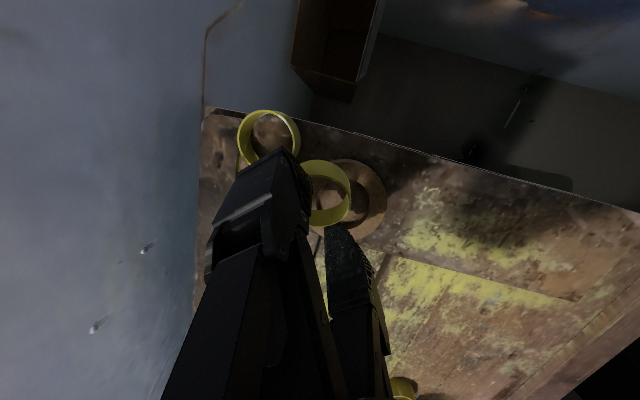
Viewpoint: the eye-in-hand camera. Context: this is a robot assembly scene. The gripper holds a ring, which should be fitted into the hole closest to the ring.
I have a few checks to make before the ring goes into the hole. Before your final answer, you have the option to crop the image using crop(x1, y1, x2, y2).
crop(220, 80, 400, 260)
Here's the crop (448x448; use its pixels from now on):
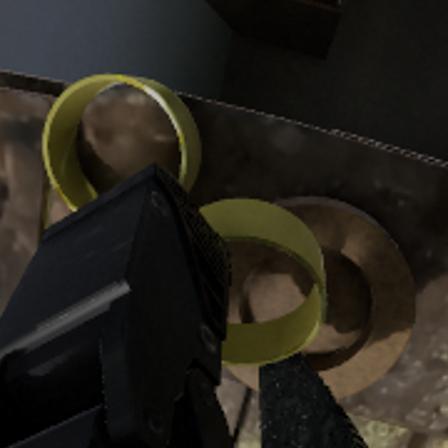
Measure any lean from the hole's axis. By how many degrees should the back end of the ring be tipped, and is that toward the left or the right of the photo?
3.9°, toward the left.
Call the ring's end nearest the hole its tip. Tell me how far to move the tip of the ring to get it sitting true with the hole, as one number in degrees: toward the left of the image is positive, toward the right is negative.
-3.9°
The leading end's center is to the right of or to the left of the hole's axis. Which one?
left
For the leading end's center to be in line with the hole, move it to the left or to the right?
right
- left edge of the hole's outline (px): (238, 303)
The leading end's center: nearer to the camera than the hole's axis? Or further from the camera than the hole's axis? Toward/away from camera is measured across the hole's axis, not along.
nearer
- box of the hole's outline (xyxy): [239, 244, 375, 372]
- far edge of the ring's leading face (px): (239, 326)
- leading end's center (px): (244, 268)
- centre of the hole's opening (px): (306, 311)
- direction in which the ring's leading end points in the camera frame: [0.05, -0.64, 0.77]
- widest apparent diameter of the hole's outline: 137 px
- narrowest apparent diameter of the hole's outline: 128 px
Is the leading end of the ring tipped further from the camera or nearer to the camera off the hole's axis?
nearer
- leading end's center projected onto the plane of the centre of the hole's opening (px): (251, 250)
